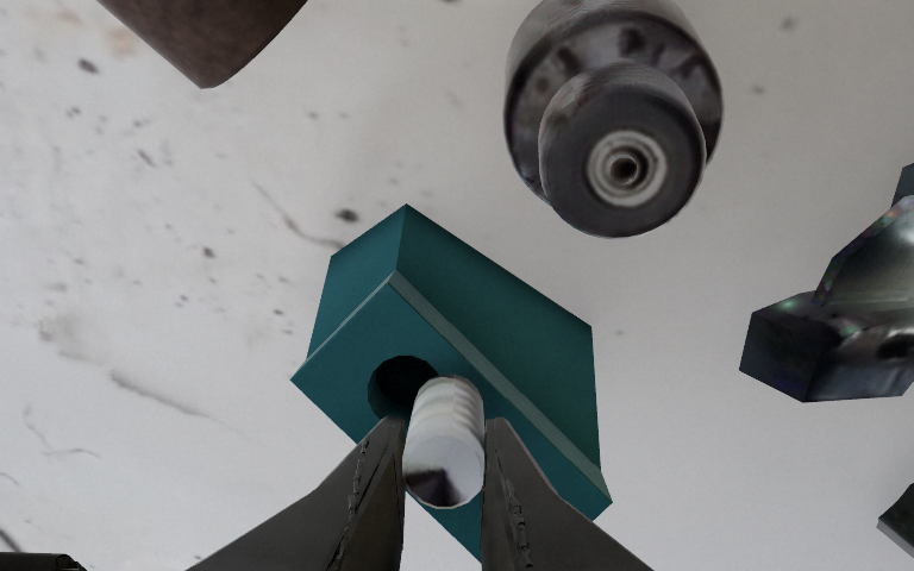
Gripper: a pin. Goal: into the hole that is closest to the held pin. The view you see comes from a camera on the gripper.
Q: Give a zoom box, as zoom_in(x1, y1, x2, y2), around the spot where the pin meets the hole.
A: zoom_in(290, 230, 590, 530)
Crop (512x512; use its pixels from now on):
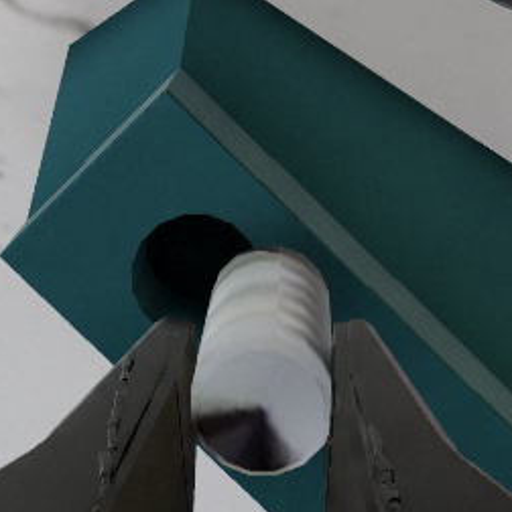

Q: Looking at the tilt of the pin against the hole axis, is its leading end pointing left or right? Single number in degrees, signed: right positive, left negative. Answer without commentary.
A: 0

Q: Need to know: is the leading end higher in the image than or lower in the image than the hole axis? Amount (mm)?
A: Lower, 0.7 mm

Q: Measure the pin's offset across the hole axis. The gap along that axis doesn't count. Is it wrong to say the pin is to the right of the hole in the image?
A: No

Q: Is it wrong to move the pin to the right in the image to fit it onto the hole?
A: Yes

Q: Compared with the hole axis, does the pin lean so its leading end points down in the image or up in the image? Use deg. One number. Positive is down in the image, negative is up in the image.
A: +1

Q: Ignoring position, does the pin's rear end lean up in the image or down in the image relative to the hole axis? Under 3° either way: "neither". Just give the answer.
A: neither
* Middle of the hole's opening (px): [196, 277]
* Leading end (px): [270, 298]
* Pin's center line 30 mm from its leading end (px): [263, 383]
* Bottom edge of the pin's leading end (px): [270, 355]
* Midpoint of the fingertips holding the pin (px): [259, 303]
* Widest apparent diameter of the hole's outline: 131 px
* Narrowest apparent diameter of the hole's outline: 124 px

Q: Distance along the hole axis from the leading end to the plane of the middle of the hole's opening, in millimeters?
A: Unclear when looking along the axis: roughly 0 to 14 mm. A side view would settle it.
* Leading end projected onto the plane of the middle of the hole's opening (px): [272, 283]
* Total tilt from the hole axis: 1°
